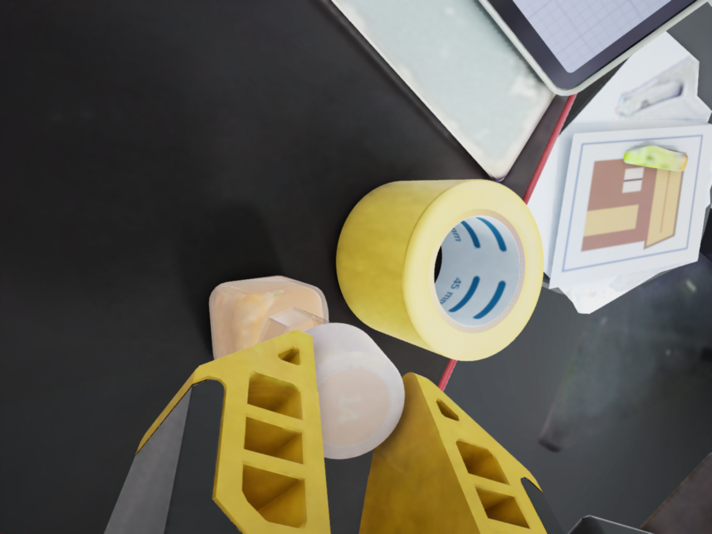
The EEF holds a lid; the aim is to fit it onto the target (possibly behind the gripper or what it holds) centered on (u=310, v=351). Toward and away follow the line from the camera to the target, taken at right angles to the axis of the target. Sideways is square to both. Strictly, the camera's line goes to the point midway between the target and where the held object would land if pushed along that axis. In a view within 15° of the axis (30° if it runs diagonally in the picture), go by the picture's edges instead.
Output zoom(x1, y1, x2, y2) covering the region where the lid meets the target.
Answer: zoom(190, 270, 410, 490)
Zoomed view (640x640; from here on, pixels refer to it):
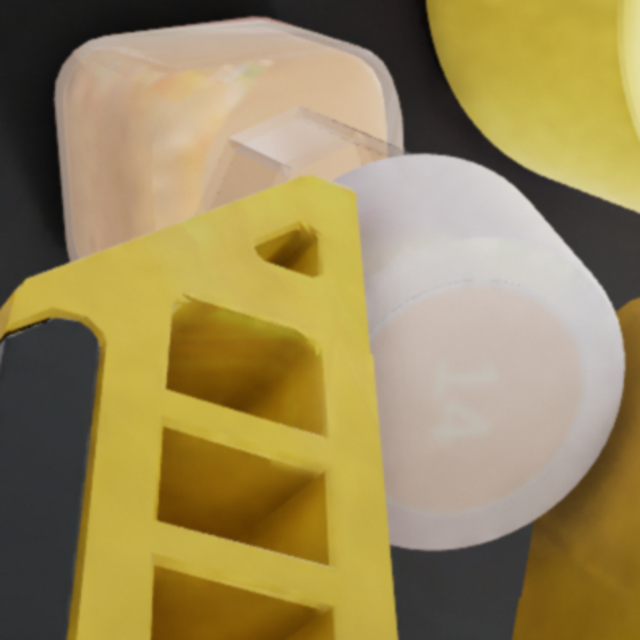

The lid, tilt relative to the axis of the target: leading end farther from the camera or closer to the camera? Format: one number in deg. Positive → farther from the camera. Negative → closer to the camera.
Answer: 6.2

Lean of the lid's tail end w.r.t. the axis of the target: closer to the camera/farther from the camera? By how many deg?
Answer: 6.2 degrees closer

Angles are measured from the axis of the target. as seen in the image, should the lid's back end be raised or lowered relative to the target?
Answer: it should be raised.

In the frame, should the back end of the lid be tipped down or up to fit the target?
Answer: up

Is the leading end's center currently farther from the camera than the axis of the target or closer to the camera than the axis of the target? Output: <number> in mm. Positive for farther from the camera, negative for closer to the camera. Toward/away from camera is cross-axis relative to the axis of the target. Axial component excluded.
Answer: -6.9
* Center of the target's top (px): (349, 238)
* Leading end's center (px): (406, 301)
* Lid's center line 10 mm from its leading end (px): (436, 351)
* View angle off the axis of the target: 29.8 degrees
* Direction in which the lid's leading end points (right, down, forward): [-0.30, -0.26, 0.92]
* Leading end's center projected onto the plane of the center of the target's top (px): (286, 232)
